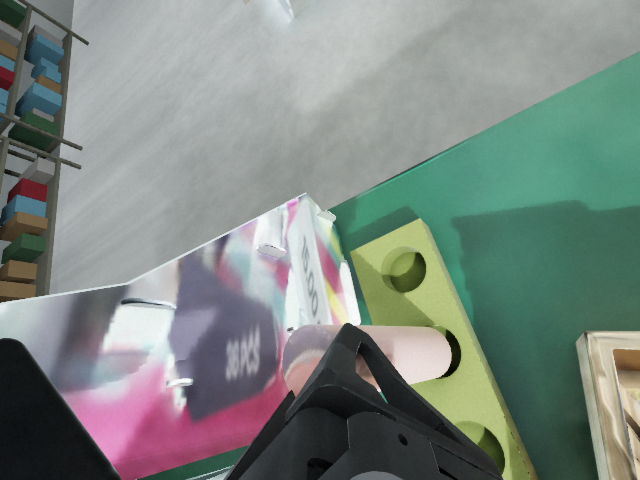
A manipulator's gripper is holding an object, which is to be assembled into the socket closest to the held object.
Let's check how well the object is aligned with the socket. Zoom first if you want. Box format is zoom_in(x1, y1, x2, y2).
zoom_in(330, 280, 520, 470)
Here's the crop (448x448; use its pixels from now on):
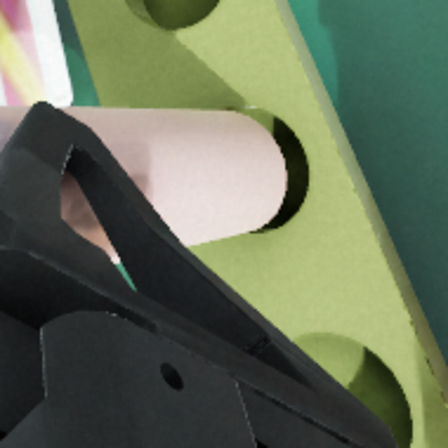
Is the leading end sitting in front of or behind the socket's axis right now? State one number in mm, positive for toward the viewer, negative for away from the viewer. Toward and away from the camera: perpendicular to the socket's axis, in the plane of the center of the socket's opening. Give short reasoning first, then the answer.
Leading end at (229, 170), socket at (244, 168)
Gap along the axis ≈ 5.3 mm
Pushed straight in, it lands at (234, 170)
Its miss has a component of 10.3 px away from the viewer
Scale that way ≈ 3.22 px/mm
Offset = 10.3 / 3.22 = 3.2 mm
Answer: -3.2
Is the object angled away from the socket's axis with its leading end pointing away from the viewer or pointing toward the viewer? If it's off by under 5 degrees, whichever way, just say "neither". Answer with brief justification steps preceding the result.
If it were straight, the object would be seen about 16° from end-on
It's seen about 24° from end-on
Its tail end leans 24 - 16 = 8° away from the viewer, so its leading end points toward the viewer
Answer: Toward
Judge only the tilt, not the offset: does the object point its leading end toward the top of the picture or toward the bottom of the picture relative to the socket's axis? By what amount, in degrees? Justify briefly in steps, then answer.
Leading end at (229, 170)
50 mm back along its center line: (149, 178)
If it were straight, that would be at (175, 174)
The difference has a component of 3.1 px toward the bottom of the picture
At about 4.06 px/mm, that's 3.1 / 4.06 = 0.8 mm
Its tail end leans asin(0.8 / 50) = 1° that way, so its leading end points toward the top of the picture
Answer: Up, 1 degree
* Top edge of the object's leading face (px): (220, 110)
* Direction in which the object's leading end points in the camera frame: [0.65, 0.19, 0.74]
